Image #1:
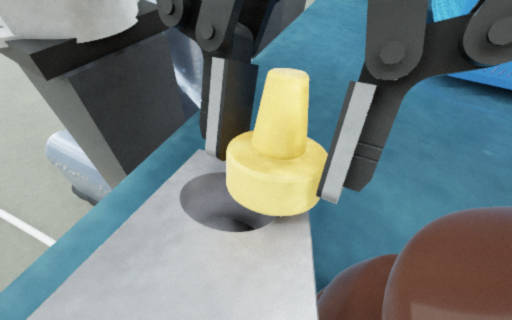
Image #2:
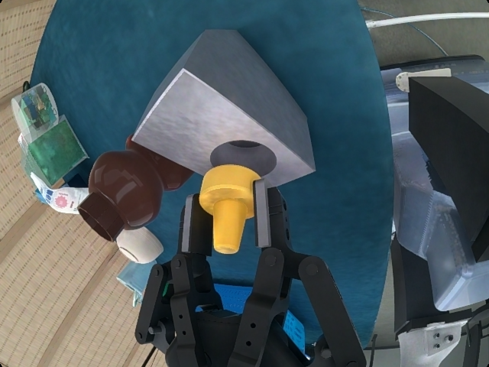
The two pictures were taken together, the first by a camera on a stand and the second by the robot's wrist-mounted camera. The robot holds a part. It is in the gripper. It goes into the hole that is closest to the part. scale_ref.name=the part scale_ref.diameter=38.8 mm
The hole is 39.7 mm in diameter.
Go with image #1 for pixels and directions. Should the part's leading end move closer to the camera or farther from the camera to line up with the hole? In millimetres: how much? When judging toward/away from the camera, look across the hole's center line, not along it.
closer, 5.8 mm
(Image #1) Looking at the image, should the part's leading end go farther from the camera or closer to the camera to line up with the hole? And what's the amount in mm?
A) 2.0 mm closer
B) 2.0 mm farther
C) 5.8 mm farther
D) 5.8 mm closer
D
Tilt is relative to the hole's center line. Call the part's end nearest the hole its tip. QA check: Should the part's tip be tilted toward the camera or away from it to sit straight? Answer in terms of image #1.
The tip should be tilted 6° toward the camera.
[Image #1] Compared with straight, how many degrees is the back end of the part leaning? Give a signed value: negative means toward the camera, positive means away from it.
-6°
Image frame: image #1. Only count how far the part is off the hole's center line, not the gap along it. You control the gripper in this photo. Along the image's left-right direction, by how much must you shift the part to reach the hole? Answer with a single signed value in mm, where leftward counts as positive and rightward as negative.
+16.0 mm
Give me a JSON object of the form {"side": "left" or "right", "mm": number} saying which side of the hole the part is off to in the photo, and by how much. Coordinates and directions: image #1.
{"side": "right", "mm": 16.0}
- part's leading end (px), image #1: (273, 184)
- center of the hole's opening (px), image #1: (230, 196)
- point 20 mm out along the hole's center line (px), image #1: (238, 152)
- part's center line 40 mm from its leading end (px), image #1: (286, 87)
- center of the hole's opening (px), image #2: (243, 162)
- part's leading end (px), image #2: (233, 183)
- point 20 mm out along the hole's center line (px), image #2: (241, 192)
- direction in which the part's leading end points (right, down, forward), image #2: [0.06, -0.80, 0.60]
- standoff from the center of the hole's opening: 6.0 mm
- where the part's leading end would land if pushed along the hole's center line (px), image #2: (233, 175)
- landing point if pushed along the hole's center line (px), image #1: (270, 196)
